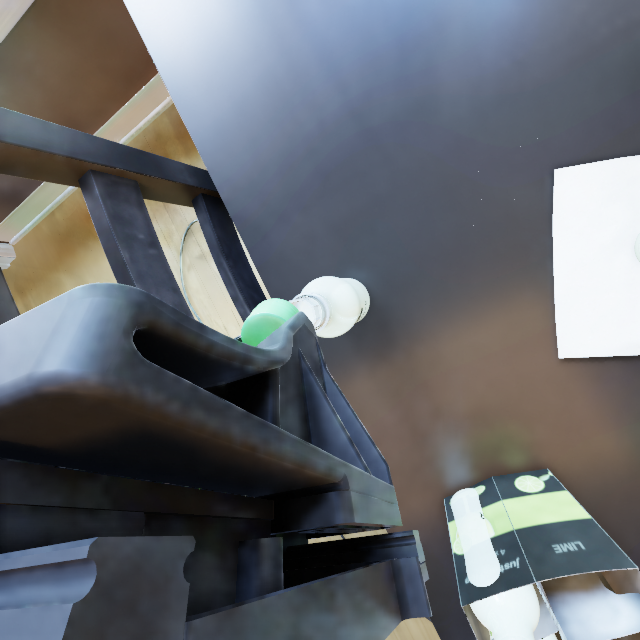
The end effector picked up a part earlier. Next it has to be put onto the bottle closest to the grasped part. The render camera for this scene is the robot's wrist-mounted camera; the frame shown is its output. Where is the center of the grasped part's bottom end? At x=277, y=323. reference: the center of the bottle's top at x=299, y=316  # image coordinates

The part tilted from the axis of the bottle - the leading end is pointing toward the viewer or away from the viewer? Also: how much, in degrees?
2 degrees away
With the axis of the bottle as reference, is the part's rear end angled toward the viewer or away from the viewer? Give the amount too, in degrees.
2 degrees toward
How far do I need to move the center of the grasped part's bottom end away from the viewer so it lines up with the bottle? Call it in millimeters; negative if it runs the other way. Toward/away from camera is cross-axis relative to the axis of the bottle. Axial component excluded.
-2.2
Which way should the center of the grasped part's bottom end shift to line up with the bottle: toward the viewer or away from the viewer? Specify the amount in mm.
2.2 mm toward
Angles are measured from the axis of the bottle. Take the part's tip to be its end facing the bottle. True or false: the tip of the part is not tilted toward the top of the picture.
False
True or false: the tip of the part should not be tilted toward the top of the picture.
True
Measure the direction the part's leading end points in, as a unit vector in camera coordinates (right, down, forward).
[0.13, -0.40, 0.91]
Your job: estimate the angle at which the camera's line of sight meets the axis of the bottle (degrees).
20
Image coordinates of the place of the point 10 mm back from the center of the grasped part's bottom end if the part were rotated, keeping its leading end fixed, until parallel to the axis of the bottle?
x=269, y=326
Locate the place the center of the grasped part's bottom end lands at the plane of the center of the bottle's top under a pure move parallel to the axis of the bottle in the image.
x=295, y=317
